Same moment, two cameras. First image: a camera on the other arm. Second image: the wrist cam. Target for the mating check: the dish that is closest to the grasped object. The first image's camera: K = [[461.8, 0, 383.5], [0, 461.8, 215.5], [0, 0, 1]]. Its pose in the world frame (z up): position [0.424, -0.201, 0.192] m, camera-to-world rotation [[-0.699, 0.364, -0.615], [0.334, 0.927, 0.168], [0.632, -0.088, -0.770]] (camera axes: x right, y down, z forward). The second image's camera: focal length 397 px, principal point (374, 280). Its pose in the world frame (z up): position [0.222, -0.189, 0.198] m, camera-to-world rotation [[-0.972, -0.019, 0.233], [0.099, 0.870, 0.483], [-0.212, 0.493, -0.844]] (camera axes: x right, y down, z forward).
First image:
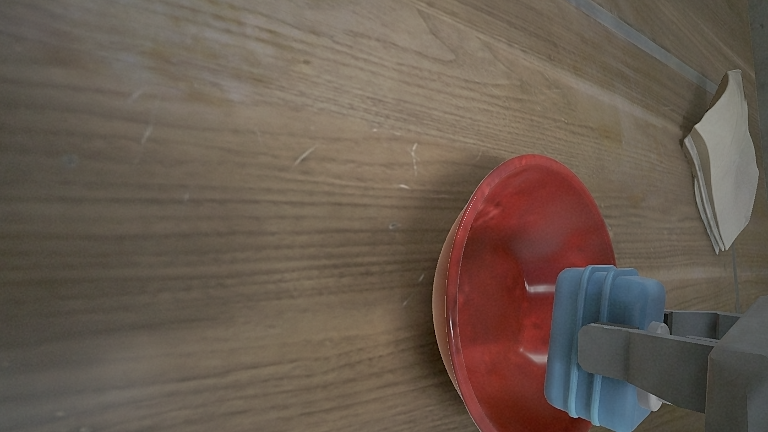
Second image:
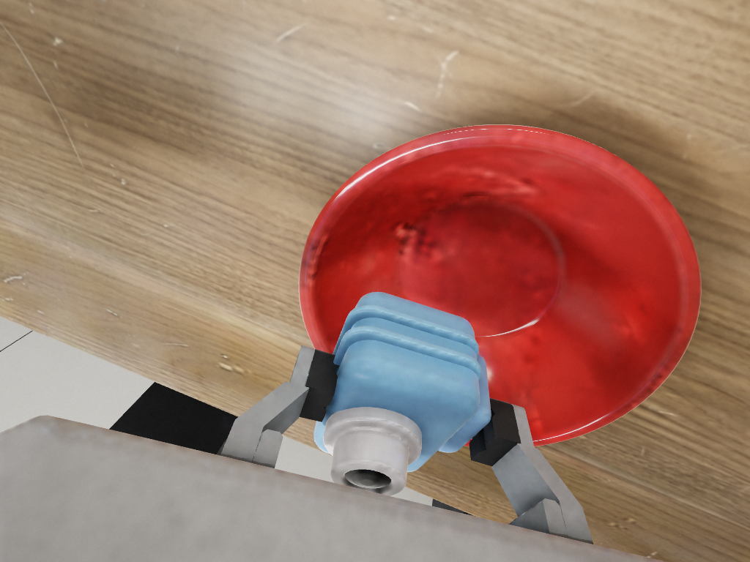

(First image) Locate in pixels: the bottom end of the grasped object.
(565, 330)
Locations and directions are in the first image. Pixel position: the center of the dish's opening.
(553, 301)
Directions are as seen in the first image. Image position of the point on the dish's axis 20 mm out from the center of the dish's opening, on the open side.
(588, 304)
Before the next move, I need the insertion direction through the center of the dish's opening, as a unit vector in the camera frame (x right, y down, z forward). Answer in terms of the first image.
[-0.63, 0.09, 0.77]
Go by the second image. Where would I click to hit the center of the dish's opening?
(476, 324)
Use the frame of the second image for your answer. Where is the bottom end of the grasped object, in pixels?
(395, 348)
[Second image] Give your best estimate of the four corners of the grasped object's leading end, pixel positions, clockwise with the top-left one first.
(367, 284), (476, 318), (416, 396), (329, 372)
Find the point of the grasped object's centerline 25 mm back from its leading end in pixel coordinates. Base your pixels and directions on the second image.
(390, 403)
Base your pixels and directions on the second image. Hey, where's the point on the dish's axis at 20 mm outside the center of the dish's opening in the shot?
(476, 353)
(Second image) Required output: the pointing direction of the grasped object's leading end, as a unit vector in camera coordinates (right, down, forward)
[0.11, -0.67, 0.74]
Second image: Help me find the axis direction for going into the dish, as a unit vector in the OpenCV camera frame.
[0.21, -0.49, 0.84]
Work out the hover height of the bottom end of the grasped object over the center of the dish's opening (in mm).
24
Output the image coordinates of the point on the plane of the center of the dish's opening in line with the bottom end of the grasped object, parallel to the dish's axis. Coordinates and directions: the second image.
(404, 315)
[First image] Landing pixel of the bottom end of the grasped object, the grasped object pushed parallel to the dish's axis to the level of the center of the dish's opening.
(521, 326)
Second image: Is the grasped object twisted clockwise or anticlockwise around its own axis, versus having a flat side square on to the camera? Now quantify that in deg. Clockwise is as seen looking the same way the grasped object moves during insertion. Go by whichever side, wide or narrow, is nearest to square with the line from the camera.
17° clockwise
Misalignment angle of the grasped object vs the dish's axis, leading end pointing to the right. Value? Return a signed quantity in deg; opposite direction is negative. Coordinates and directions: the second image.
-6
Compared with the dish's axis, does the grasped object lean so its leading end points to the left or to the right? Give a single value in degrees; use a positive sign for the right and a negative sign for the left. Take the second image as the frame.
-6
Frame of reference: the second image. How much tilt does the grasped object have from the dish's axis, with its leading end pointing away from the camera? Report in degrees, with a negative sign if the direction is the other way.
-12
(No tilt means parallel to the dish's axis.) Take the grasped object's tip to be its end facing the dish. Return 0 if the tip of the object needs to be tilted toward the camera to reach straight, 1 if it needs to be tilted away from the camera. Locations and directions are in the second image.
1
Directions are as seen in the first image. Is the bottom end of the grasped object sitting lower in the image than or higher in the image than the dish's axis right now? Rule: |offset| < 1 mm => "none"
Lower
